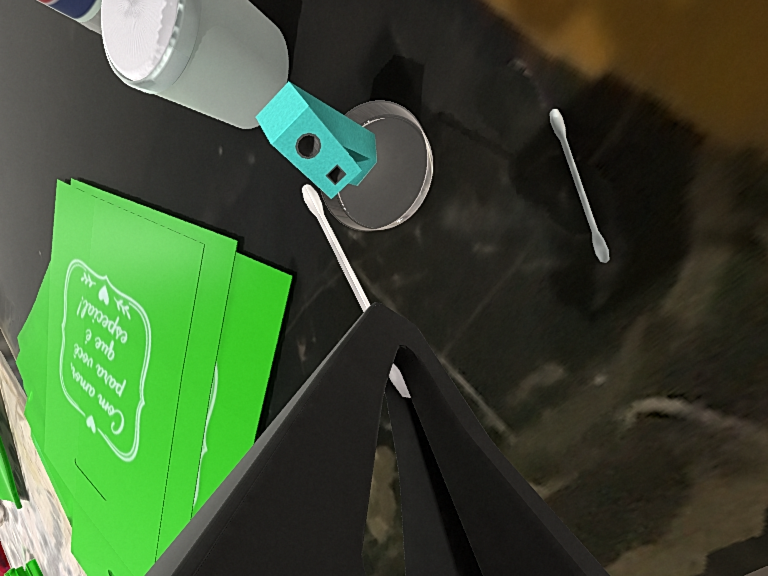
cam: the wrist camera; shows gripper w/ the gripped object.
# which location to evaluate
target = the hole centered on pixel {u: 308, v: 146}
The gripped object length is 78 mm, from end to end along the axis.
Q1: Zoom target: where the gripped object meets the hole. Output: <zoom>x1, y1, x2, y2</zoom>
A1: <zoom>200, 100, 370, 270</zoom>
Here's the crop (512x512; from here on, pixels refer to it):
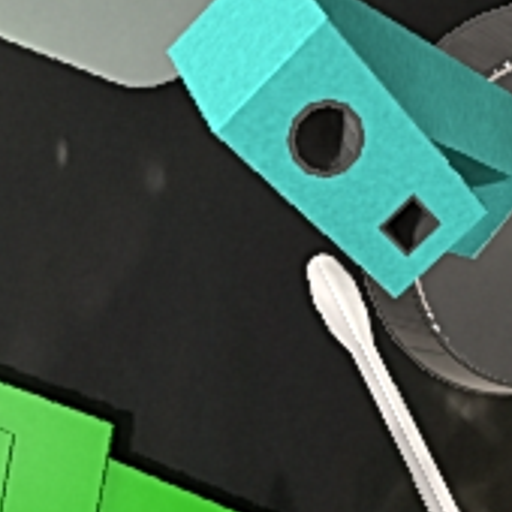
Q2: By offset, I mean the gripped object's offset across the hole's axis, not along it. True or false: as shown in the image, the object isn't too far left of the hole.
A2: False
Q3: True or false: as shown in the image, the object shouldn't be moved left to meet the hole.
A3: True
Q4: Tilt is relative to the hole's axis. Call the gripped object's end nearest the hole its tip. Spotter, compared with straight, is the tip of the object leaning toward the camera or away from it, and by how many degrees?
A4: Toward the camera, 2°
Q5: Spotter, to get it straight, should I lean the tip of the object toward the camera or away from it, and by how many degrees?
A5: Away from the camera, 2°
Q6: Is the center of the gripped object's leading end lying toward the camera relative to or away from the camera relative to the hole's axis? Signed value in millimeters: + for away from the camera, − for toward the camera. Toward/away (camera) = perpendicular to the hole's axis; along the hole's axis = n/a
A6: -4.3
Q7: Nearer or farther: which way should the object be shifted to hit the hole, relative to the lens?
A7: Farther
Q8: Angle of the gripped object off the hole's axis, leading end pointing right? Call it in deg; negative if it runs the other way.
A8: 3
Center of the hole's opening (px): x=326, y=139
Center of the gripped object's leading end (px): x=319, y=261
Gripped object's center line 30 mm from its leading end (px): x=409, y=442
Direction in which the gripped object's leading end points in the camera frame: [-0.42, -0.76, 0.50]
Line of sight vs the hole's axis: 31°
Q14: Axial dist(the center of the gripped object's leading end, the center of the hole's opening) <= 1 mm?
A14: No
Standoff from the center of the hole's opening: 26.4 mm
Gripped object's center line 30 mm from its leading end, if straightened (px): x=419, y=427
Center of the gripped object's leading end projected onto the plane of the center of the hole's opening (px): x=252, y=150
